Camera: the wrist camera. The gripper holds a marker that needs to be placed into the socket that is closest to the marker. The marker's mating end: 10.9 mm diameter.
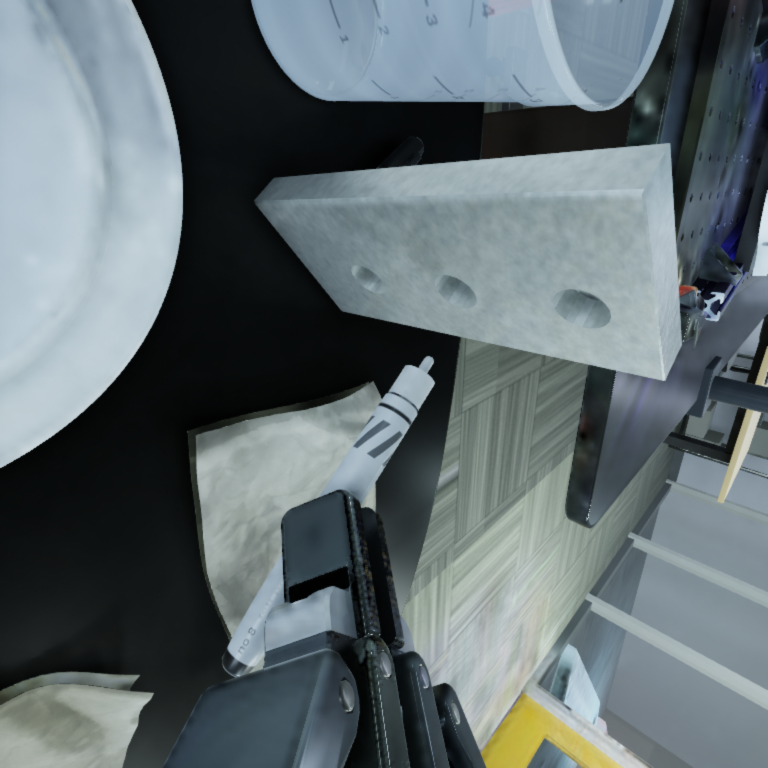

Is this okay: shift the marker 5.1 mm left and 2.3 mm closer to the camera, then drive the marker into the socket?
Yes. It's already straight, so go ahead.
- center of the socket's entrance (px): (455, 292)
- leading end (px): (431, 357)
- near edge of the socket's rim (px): (462, 281)
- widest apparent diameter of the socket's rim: 47 px
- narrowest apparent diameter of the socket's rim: 24 px
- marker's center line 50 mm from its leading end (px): (346, 491)
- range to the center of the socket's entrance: 16.3 cm
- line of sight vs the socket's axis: 60 degrees
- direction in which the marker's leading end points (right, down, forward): [0.53, -0.80, 0.27]
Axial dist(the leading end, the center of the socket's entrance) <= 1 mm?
no
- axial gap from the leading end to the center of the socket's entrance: 23.3 mm
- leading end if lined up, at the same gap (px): (419, 346)
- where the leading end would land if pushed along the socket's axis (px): (466, 303)
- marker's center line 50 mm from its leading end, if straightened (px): (345, 490)
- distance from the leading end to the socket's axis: 5.6 mm
